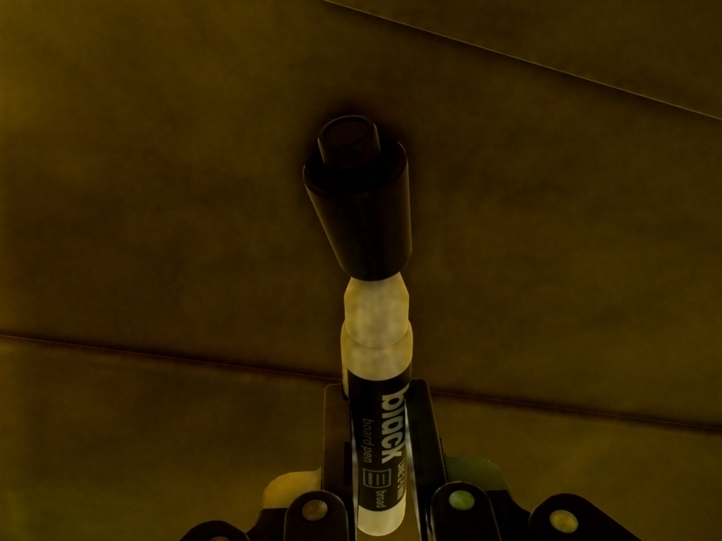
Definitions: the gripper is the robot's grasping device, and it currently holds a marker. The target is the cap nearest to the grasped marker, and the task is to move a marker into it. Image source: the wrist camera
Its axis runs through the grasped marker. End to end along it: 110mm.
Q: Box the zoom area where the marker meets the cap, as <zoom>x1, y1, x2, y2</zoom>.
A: <zoom>290, 160, 500, 370</zoom>
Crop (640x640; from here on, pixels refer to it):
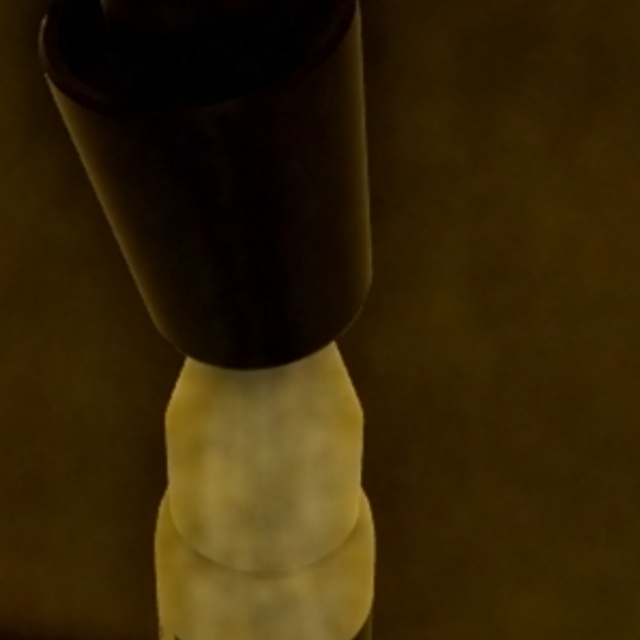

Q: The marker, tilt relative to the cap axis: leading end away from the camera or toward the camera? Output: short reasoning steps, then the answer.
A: Leading end at [263, 314]
30 mm back along its center line: [265, 597]
If it were straight, that would be at [323, 564]
The difference has a component of 23.1 px toward the camera
At about 10.17 px/mm, that's 23.1 / 10.17 = 2.3 mm
Its tail end leans asin(2.3 / 30) = 4° that way, so its leading end points away from the camera
Answer: Away

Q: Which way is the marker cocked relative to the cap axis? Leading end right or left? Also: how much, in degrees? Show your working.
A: Leading end at [263, 314]
30 mm back along its center line: [265, 597]
If it were straight, that would be at [323, 564]
The difference has a component of 63.8 px left
At about 12.35 px/mm, that's 63.8 / 12.35 = 5.2 mm
Its tail end leans asin(5.2 / 30) = 10° that way, so its leading end points right
Answer: Right, 10°

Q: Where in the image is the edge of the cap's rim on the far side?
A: [243, 215]

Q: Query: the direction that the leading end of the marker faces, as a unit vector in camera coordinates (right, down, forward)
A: [-0.02, -0.75, -0.66]

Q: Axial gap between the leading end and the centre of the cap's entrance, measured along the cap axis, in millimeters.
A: 2.3 mm

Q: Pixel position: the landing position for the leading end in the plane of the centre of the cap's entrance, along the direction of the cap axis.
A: [258, 291]

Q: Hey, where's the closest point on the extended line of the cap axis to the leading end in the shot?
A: [265, 309]
